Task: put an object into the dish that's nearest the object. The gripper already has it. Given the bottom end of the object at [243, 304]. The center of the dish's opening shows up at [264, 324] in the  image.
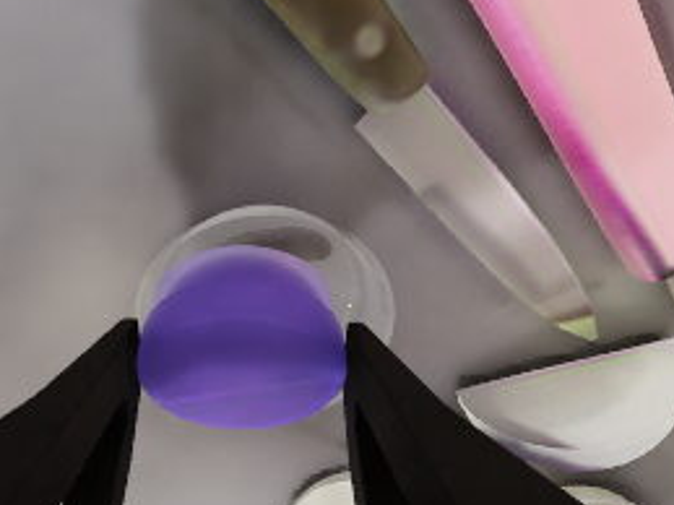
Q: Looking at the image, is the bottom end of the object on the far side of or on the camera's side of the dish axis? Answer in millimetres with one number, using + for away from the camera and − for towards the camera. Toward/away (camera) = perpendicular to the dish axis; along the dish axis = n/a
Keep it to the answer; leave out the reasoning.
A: -10.1
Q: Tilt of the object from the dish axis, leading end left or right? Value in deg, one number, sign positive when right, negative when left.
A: 2.1
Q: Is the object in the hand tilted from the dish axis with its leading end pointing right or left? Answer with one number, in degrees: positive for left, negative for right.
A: -2.1
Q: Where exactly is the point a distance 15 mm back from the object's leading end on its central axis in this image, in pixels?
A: [241, 366]
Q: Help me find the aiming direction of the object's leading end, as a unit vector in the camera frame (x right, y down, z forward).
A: [0.02, -0.68, 0.73]
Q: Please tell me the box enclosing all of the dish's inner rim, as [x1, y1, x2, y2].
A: [142, 216, 386, 414]
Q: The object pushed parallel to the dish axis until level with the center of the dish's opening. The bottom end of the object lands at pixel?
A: [243, 287]
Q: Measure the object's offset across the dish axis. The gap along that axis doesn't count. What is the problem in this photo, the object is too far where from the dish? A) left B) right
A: A
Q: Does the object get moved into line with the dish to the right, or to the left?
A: right
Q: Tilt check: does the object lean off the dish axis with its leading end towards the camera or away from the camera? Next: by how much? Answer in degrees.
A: Towards, 16.7°
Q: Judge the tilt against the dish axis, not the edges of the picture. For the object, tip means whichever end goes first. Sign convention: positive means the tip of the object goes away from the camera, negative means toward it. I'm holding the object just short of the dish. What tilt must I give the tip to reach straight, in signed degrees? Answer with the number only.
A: 16.7
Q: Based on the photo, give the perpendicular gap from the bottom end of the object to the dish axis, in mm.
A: 11.1 mm
